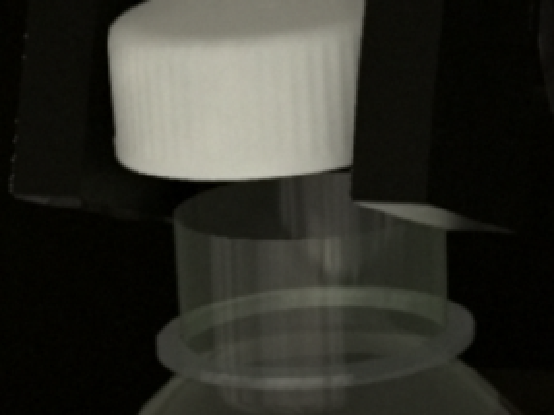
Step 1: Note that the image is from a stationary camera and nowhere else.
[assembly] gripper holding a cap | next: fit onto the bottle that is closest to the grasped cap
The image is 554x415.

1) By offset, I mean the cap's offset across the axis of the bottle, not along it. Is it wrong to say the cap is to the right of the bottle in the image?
Yes

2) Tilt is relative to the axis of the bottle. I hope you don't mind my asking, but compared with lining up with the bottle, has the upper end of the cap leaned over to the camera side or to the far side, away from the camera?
Camera side

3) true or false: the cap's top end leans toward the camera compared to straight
true

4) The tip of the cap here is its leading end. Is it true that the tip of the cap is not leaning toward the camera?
Yes
